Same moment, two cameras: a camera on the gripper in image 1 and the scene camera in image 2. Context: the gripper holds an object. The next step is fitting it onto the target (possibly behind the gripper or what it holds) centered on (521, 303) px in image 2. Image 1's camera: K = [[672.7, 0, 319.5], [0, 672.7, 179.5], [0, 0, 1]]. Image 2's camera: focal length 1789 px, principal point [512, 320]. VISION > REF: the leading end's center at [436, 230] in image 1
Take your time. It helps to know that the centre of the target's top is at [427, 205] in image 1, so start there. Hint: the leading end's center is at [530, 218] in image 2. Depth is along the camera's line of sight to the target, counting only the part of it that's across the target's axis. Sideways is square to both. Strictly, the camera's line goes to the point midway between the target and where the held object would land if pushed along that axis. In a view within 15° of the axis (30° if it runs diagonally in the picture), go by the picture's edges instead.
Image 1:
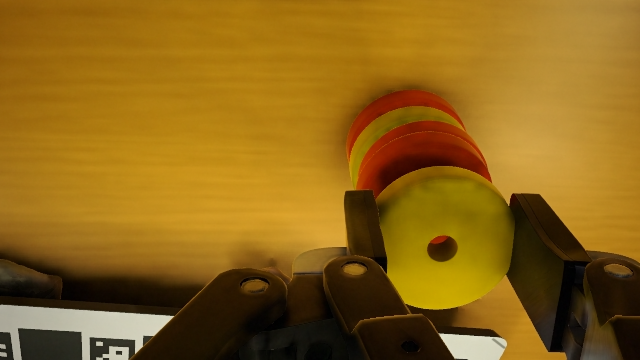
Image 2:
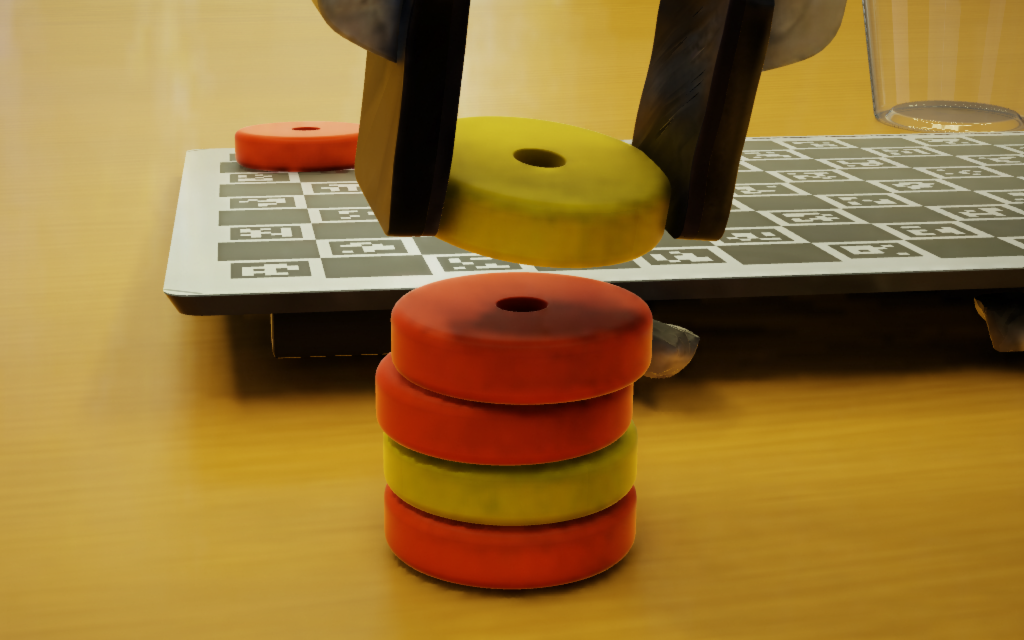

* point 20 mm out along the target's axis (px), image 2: [523, 168]
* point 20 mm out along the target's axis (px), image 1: [444, 251]
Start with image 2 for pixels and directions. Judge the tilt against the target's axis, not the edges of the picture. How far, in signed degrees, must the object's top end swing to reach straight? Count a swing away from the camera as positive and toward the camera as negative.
+7.0°
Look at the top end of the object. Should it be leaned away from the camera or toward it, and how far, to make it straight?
Away from the camera, 7.0 degrees
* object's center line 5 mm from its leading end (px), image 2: [535, 185]
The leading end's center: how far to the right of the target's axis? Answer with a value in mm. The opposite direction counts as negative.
1
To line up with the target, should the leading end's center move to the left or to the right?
left
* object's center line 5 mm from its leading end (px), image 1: [439, 240]
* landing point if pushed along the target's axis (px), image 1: [425, 201]
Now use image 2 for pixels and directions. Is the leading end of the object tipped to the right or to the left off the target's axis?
left
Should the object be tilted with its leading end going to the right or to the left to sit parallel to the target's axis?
right
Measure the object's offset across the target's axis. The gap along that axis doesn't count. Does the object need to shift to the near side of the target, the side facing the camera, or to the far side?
far
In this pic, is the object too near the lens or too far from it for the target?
Too near
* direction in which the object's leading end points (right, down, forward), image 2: [-0.14, 0.90, 0.41]
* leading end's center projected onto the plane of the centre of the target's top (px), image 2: [529, 306]
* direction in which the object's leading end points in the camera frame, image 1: [-0.01, -0.42, 0.91]
